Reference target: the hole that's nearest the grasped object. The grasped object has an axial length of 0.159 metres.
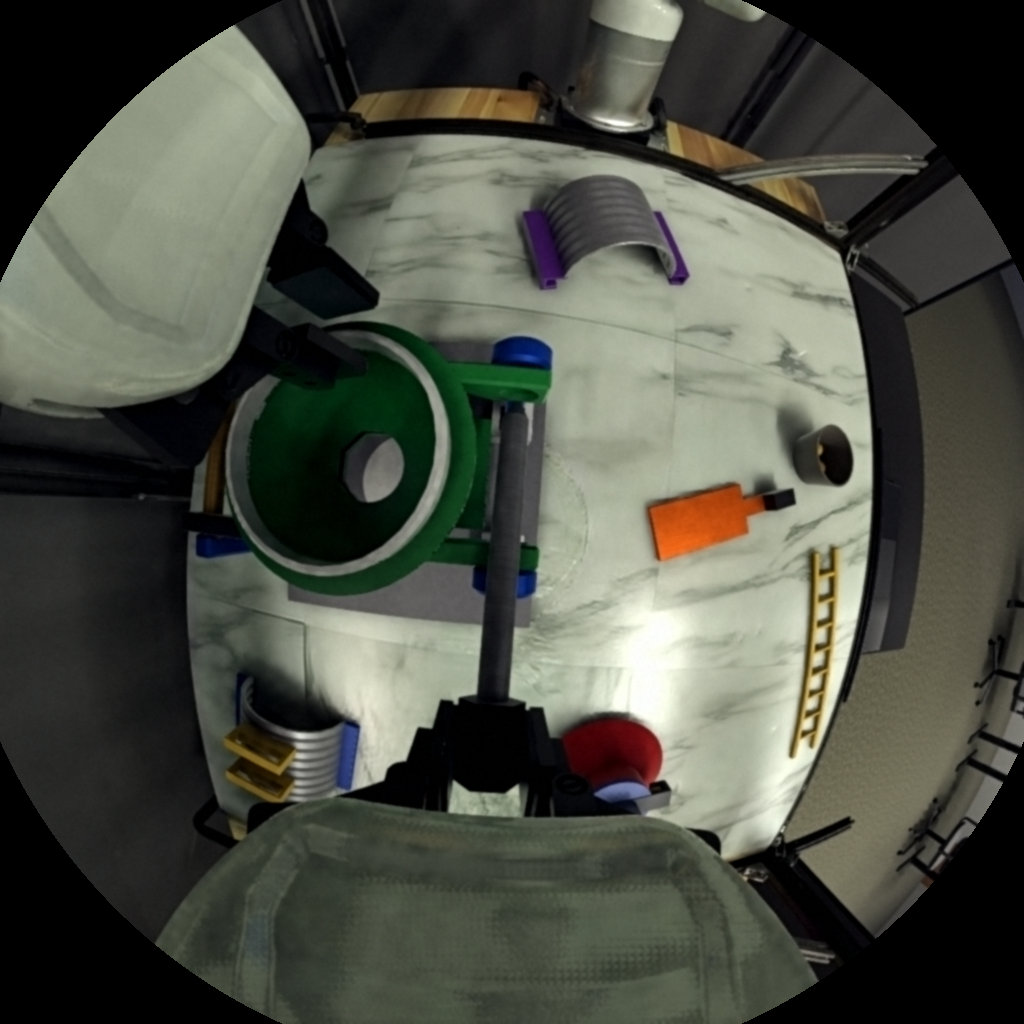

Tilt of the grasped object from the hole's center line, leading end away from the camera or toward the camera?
Away
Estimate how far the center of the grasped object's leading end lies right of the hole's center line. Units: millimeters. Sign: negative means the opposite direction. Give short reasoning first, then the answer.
Leading end at (516, 402), hole at (519, 394)
Gap along the axis ≈ 3.5 mm
Pushed straight in, it lands at (517, 395)
Its miss has a component of 1.6 px left
Scale that way ≈ 2.21 px/mm
Offset = 1.6 / 2.21 = 0.7 mm
So: -0.7
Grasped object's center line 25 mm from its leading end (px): (512, 451)
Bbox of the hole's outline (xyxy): [501, 388, 537, 400]
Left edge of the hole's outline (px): (501, 393)
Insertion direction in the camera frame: [0.08, -1.00, 0.02]
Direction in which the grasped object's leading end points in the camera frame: [0.08, -0.95, 0.31]
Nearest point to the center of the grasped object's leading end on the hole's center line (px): (518, 401)
